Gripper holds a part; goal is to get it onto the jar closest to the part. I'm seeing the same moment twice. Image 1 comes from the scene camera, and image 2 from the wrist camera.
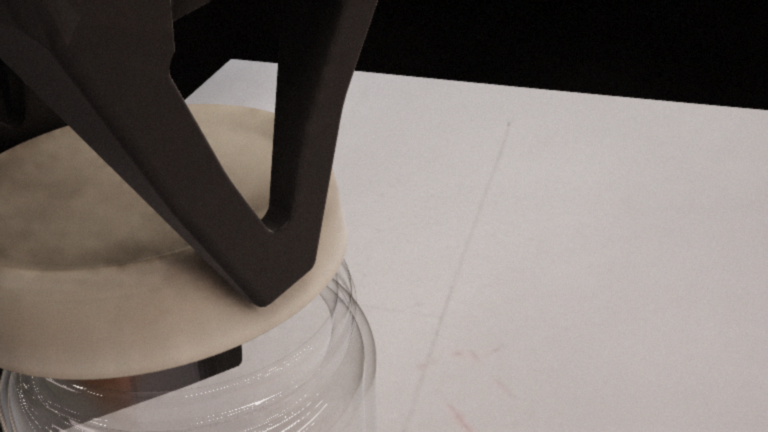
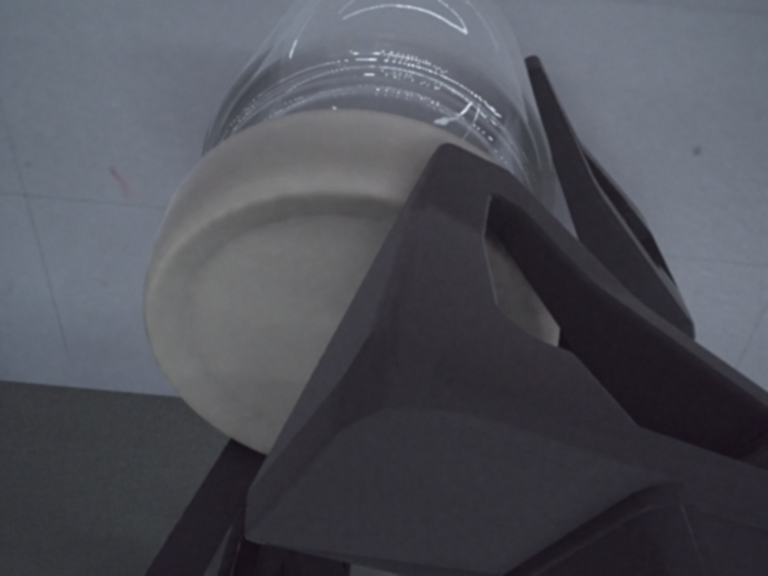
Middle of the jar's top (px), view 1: [183, 284]
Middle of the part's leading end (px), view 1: [155, 255]
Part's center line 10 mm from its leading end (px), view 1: [145, 215]
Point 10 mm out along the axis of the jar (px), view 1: [178, 246]
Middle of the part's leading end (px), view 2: [357, 290]
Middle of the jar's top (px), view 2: [367, 251]
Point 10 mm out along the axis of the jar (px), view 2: [363, 278]
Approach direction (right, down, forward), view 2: [0.07, -0.58, 0.81]
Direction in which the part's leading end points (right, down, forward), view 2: [0.09, -0.65, 0.75]
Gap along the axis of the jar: 6 mm
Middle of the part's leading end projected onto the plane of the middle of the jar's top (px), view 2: [359, 276]
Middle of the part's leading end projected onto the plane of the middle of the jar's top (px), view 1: [158, 277]
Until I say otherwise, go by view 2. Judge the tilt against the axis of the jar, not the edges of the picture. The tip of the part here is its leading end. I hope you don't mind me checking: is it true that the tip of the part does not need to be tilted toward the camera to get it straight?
Yes
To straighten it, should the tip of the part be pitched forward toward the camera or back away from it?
The tip should be pitched back away from the camera.
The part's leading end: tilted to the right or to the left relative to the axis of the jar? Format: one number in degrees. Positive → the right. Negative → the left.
0
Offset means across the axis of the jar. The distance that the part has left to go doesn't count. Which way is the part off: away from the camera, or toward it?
away
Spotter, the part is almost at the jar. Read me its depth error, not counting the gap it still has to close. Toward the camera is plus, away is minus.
-7 mm
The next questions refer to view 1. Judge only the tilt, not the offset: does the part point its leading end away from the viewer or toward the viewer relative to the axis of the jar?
Toward
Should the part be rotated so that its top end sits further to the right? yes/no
yes
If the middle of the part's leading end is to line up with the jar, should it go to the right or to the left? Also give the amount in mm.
Right, 5 mm
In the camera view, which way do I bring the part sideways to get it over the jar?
To the right
